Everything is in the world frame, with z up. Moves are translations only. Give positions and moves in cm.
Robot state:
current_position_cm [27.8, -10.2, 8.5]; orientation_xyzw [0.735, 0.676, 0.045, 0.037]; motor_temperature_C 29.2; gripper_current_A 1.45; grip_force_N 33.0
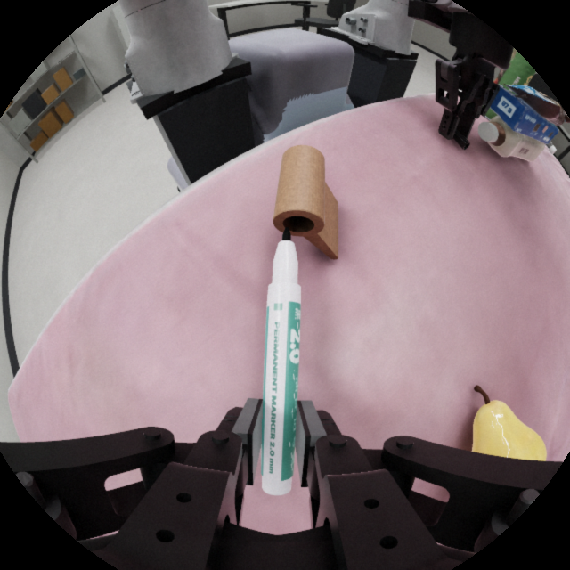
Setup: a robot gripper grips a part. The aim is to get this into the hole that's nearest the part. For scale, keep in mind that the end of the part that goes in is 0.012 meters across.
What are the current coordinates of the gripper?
[27.8, -10.2, 8.5]
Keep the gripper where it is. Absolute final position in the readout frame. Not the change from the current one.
[27.8, -10.2, 8.5]
